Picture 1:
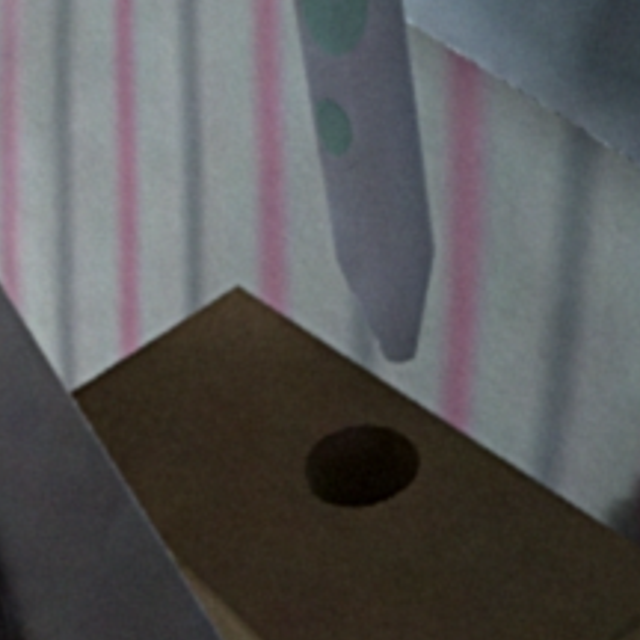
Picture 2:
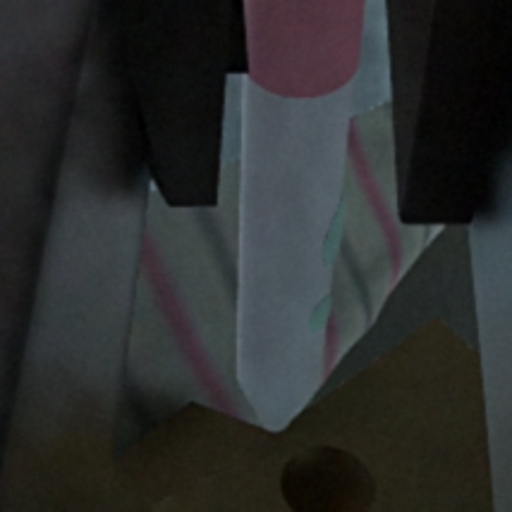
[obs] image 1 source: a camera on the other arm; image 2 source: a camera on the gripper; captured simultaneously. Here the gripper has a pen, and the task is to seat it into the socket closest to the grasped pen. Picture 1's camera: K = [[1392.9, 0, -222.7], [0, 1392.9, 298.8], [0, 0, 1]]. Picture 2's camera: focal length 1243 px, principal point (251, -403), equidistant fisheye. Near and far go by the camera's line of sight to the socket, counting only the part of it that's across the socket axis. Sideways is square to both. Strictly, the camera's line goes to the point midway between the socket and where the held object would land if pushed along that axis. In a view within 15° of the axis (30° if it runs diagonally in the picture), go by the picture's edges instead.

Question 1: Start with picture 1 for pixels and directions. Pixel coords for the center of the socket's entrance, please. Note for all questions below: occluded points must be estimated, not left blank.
(359, 465)

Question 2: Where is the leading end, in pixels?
(400, 354)

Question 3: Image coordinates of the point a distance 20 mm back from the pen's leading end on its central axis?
(374, 181)

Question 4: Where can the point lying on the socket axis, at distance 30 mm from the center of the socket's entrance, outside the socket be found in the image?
(301, 241)

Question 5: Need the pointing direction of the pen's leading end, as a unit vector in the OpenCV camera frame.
[0.32, 0.84, 0.44]

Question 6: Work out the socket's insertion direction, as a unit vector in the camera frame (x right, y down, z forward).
[0.40, 0.74, 0.54]

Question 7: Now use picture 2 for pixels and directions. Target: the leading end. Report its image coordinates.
(274, 420)

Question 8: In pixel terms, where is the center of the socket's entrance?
(328, 486)

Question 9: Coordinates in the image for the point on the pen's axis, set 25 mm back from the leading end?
(283, 308)

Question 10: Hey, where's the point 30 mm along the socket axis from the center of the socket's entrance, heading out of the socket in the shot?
(395, 374)

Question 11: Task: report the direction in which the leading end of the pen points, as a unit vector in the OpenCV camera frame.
[-0.02, 0.92, 0.40]

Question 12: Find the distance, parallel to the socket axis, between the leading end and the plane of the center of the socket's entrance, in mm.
8 mm

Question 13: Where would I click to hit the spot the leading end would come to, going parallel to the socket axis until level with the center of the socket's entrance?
(262, 446)

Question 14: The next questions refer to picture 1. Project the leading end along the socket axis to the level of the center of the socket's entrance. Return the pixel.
(411, 406)

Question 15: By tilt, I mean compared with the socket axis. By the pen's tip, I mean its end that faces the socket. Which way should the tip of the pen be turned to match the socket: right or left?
Right

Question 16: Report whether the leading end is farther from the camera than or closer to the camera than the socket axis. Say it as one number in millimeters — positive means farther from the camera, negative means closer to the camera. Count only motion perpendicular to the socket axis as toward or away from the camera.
7

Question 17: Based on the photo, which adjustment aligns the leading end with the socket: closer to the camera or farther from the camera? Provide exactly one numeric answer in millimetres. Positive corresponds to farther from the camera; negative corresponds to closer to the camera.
-7

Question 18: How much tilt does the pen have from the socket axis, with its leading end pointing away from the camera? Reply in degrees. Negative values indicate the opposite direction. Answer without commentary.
-9

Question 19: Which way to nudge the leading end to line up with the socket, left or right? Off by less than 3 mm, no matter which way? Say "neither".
Left

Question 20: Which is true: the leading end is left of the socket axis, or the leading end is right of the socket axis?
Right
